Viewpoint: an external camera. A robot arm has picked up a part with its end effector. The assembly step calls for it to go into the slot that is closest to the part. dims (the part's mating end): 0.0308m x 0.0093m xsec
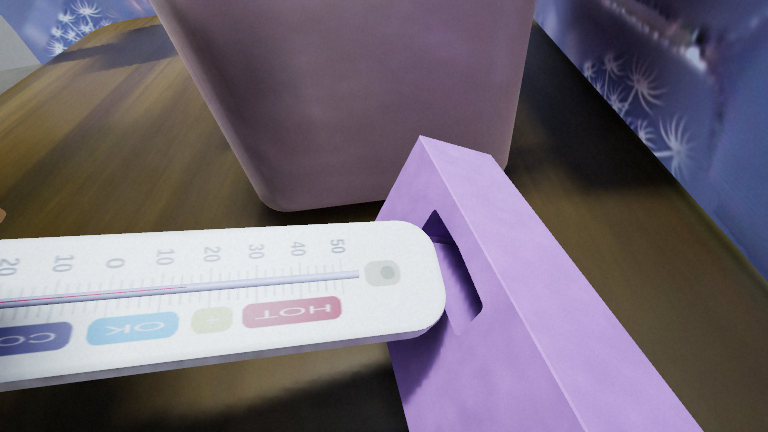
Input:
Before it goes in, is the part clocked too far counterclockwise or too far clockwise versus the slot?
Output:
clockwise

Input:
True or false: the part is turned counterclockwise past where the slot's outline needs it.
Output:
False

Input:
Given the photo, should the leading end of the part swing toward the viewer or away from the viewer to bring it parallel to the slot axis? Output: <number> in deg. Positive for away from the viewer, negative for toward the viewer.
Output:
12

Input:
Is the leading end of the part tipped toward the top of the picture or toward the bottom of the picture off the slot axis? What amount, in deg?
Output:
up, 10 degrees

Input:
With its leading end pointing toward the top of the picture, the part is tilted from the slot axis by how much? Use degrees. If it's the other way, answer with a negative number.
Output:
10
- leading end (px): [436, 274]
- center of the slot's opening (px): [445, 265]
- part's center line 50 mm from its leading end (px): [242, 291]
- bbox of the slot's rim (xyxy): [418, 210, 481, 333]
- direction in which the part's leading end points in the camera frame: [0.97, -0.04, 0.25]
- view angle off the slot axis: 54 degrees
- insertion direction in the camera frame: [0.89, 0.15, 0.43]
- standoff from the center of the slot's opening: 3 mm
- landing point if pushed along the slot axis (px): [445, 274]
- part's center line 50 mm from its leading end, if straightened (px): [244, 255]
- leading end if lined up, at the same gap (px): [437, 264]
